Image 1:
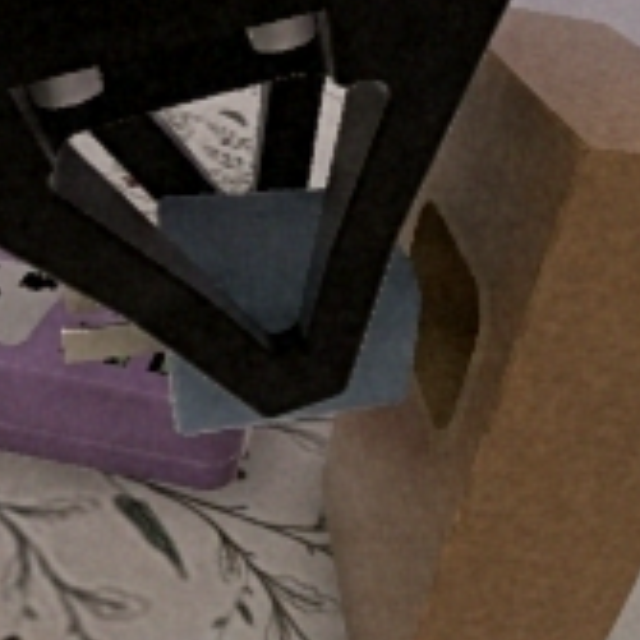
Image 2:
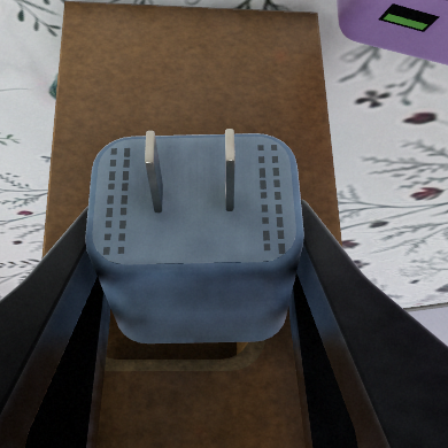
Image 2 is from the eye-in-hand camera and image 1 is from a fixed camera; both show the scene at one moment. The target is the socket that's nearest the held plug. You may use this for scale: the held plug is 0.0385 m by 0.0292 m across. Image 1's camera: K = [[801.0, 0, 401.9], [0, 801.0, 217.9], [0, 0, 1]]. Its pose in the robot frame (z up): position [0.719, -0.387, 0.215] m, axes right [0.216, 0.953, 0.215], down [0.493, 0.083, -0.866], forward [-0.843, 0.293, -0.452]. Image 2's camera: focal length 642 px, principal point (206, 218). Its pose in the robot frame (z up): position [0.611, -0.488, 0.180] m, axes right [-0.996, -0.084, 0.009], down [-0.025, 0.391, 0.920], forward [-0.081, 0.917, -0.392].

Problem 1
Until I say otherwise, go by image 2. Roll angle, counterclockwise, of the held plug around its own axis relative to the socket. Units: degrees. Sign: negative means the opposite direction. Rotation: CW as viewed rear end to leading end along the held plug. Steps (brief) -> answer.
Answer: Across its leading end, its midline runs from (118, 285) to (283, 282)
Matched to the socket, that would run from (118, 286) to (283, 282)
So it's rolled about 1° clockwise
Final answer: -1
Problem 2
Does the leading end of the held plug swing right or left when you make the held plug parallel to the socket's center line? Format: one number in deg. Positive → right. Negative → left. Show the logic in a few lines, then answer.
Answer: Leading end at (200, 284)
50 mm back along its center line: (191, 162)
If it were straight, that would be at (224, 192)
The difference has a component of 38.2 px left
At about 6.15 px/mm, that's 38.2 / 6.15 = 6.2 mm
Its rear end leans asin(6.2 / 50) = 7° that way, so its leading end points right
Final answer: -7
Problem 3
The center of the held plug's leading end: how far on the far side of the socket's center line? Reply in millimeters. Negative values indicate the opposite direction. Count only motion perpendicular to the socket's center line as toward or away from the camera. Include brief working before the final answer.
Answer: Image 2: leading end at (200, 284), socket at (169, 297)
Image 1: leading end at (383, 289), socket at (433, 309)
Let g be the gap along the axis, d the offset away from image 2's camera, and s the offset to the right in image 2
s ≈ 6.7 mm
In image 2 it looks 3.7 mm out along the axis: 0.28 g + 0.96 d - 0.07 s = 3.7
In image 1 it looks 9.4 mm out along the axis: 0.94 g + 0.24 d + 0.24 s = 9.4
Solving: g = 7.8 mm, d = 2.1 mm
Final answer: 2.1
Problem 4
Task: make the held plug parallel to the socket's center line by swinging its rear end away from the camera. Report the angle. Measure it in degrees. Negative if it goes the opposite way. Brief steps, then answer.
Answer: If it were straight, the held plug would be seen about 18° from end-on
It's seen about 24° from end-on
Its rear end leans 24 - 18 = 6° away from the camera, so its leading end points towards the camera
Final answer: -6
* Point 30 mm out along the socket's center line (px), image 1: (266, 300)
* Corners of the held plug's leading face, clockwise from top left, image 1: (361, 172), (429, 282), (408, 419), (350, 294)
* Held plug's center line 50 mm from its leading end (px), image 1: (96, 318)
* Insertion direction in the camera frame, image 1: [0.95, 0.08, 0.29]
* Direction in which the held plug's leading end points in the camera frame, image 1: [0.94, -0.07, 0.33]
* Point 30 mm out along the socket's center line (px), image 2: (174, 255)
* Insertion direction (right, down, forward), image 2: [-0.08, 0.39, 0.92]
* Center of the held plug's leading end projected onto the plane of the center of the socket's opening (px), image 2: (198, 293)
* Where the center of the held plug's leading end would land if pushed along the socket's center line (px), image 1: (423, 291)
